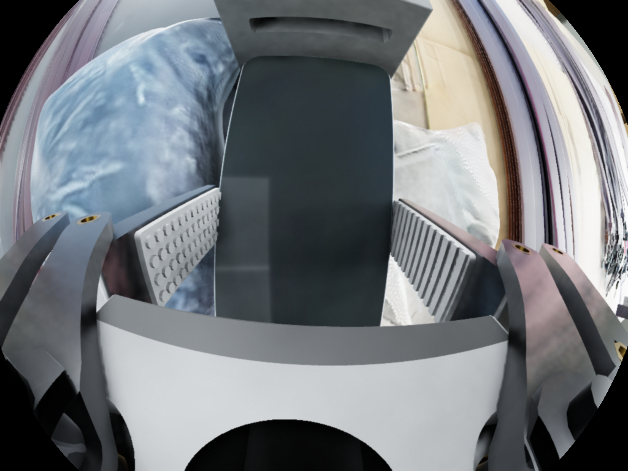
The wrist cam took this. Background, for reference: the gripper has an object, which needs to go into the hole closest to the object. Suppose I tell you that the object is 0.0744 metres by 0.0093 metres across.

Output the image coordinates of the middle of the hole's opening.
(320, 25)
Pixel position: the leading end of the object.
(317, 60)
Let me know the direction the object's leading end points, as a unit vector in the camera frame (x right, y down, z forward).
[0.07, -1.00, -0.02]
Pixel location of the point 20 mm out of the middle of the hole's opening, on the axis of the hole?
(318, 48)
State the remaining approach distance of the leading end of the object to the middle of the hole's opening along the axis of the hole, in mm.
23 mm
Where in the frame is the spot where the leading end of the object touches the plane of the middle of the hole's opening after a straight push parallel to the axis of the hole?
(320, 34)
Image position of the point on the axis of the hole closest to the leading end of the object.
(318, 52)
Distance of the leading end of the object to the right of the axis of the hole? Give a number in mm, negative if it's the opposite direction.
0
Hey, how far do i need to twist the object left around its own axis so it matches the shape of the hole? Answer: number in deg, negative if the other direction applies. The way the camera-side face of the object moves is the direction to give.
0
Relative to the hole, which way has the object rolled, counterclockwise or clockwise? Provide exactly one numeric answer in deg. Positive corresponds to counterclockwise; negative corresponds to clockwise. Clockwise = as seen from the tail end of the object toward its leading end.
0
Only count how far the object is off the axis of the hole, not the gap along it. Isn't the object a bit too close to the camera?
No
